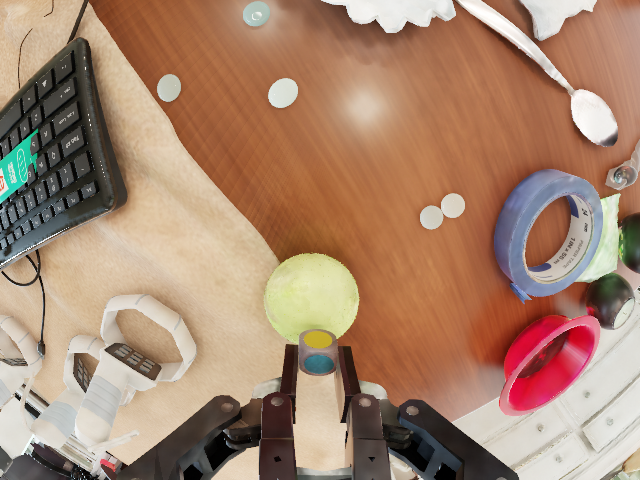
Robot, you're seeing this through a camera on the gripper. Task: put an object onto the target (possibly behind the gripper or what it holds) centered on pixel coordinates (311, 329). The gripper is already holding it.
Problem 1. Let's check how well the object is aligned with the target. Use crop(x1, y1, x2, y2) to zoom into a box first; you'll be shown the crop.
crop(260, 290, 360, 390)
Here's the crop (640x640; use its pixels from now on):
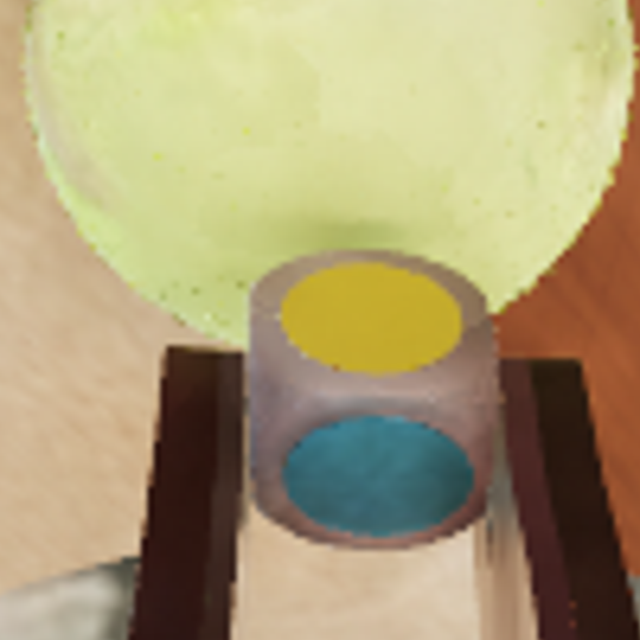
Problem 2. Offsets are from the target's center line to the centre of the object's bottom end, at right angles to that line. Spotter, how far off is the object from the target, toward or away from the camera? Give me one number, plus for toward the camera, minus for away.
+2 mm
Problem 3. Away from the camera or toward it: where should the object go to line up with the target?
Away from it
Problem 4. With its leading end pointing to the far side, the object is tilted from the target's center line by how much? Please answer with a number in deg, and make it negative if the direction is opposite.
0
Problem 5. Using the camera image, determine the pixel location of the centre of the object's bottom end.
(362, 327)
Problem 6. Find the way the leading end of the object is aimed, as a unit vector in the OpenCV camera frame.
[-0.04, -0.37, 0.93]
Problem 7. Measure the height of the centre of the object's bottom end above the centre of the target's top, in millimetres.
13
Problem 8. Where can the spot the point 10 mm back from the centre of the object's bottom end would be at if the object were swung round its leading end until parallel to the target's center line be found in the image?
(365, 404)
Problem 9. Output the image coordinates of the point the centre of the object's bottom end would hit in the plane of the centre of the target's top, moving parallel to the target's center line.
(359, 234)
